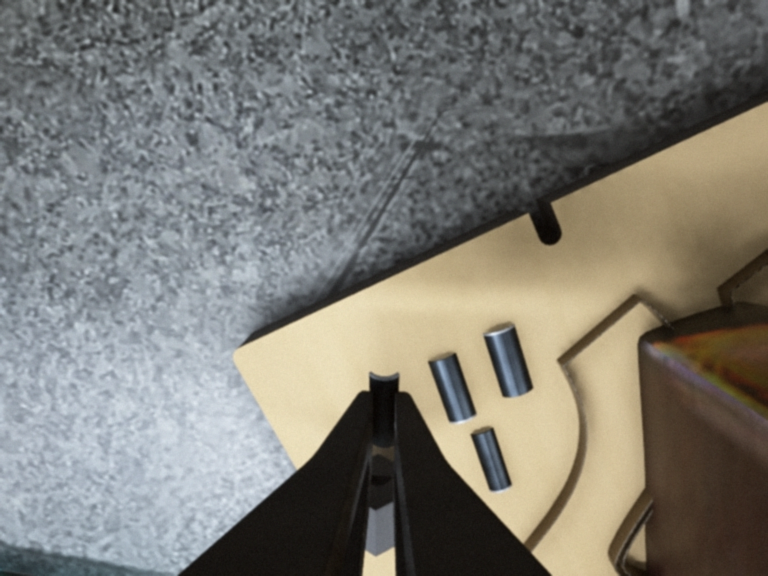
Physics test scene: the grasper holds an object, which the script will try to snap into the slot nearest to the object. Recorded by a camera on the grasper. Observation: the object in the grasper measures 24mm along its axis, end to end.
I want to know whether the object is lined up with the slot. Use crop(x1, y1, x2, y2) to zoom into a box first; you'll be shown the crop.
crop(300, 340, 490, 530)
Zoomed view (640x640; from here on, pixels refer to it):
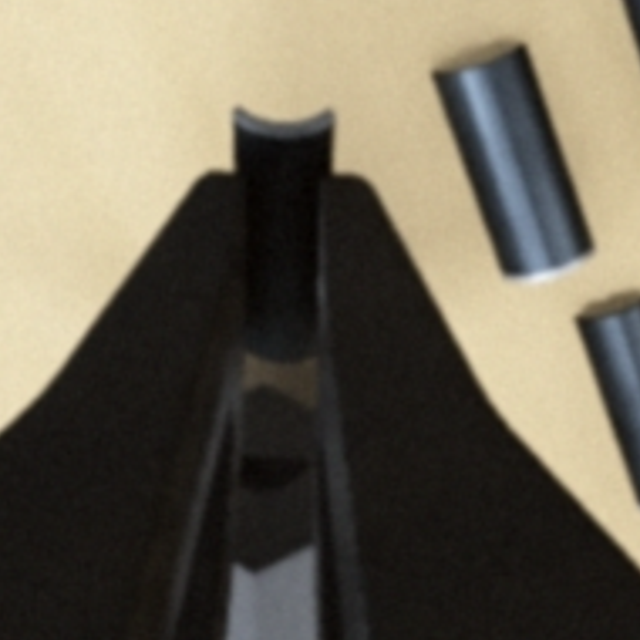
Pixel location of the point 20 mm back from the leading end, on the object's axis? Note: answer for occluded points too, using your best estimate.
[283, 161]
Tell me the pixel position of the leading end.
[282, 351]
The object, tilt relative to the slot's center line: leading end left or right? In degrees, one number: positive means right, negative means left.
0.1
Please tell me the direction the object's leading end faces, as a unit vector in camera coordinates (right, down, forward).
[0.00, 0.82, 0.57]
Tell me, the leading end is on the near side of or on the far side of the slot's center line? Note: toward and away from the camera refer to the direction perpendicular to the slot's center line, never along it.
Far side
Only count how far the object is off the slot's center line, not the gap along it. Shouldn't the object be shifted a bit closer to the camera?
Yes
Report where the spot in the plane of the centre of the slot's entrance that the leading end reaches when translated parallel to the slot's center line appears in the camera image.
[282, 422]
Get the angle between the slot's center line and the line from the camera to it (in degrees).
34.0 deg
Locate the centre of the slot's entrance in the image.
[258, 473]
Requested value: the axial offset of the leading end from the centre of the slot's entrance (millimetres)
8.3 mm
